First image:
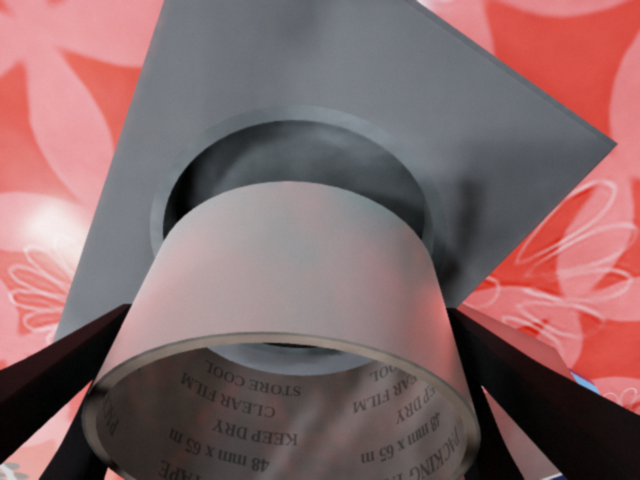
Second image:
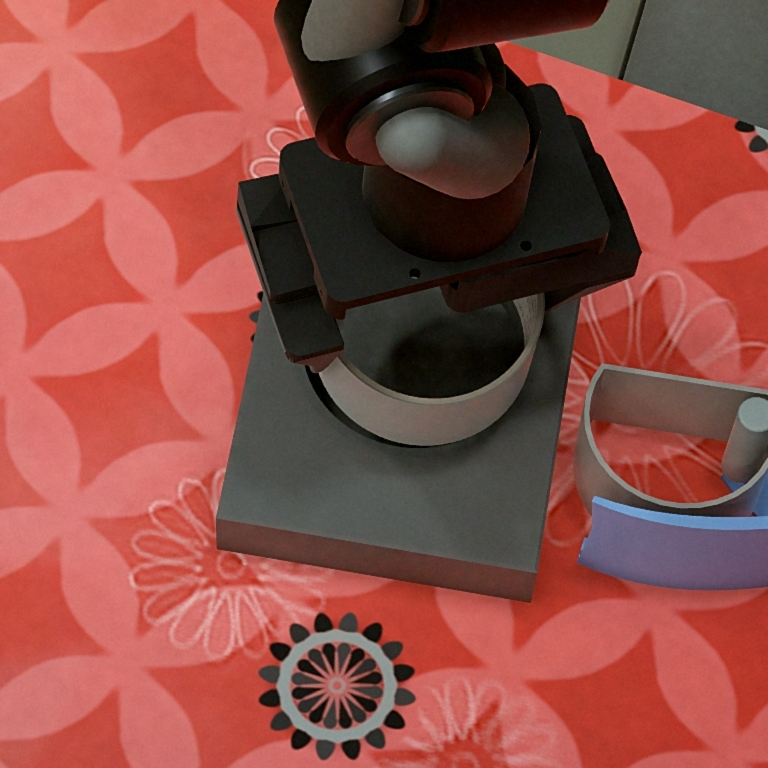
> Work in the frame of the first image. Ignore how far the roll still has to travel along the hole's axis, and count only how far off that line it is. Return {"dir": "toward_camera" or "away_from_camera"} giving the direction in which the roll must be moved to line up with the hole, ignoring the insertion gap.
{"dir": "toward_camera"}

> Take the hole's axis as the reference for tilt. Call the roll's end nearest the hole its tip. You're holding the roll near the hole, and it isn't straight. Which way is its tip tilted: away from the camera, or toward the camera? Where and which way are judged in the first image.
toward

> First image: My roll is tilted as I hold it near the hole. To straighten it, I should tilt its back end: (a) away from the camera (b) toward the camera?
b

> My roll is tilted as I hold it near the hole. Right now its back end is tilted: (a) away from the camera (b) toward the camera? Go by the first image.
a
